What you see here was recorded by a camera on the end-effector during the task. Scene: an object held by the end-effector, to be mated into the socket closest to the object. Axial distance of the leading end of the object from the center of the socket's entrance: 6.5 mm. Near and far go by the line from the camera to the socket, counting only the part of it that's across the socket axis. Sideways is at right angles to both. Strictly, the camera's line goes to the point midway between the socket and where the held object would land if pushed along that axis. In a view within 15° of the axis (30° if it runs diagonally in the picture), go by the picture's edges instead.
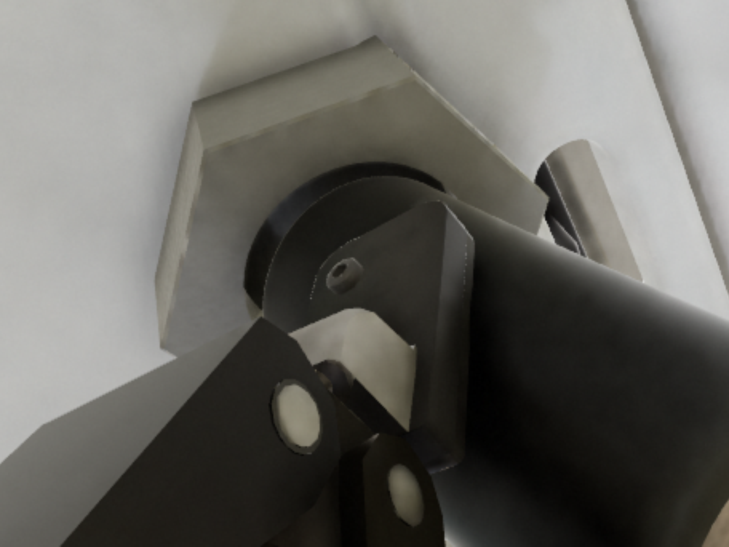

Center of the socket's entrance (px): (363, 272)
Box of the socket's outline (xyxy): [243, 162, 474, 374]
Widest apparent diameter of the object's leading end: 235 px
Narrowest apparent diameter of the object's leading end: 199 px
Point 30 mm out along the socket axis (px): (410, 366)
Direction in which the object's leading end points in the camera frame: [-0.43, -0.11, 0.89]
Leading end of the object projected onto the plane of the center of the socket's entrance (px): (362, 270)
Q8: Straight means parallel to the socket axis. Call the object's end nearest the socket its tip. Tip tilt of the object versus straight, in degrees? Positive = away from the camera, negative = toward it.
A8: +6°
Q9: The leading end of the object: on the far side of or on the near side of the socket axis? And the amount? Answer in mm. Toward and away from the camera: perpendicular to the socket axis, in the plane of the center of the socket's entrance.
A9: Near side, 0.4 mm
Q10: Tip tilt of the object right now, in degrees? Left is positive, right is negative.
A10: +13°
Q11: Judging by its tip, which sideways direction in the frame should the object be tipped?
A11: Right
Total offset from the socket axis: 0.4 mm
